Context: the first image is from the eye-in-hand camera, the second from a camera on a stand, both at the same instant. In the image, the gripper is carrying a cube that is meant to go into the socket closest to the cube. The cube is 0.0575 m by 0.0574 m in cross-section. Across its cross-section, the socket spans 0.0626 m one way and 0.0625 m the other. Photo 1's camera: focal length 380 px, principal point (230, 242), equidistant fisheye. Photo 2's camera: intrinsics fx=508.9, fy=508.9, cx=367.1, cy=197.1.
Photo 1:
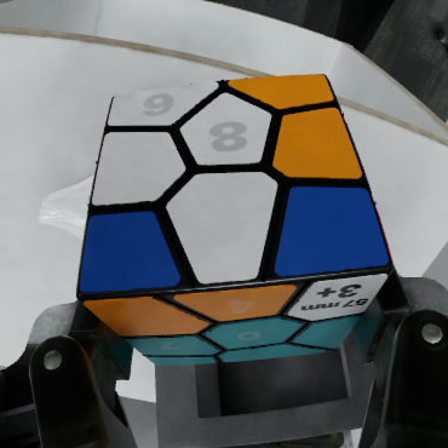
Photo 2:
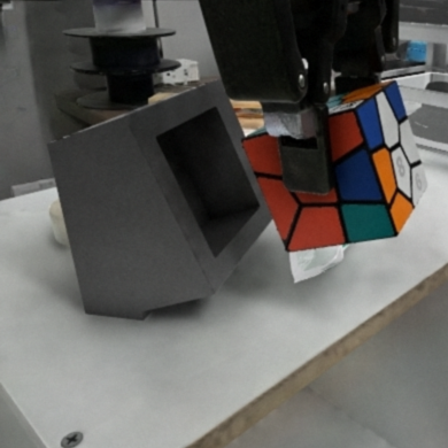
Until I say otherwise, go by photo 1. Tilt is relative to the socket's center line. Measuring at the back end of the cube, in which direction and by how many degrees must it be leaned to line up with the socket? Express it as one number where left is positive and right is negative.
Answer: +10°
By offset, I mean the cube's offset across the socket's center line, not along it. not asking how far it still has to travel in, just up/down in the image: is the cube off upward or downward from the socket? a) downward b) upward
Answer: b
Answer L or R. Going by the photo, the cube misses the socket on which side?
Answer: L
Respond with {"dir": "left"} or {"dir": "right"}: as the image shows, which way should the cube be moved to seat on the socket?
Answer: {"dir": "right"}
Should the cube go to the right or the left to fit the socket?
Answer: It should go to the right.
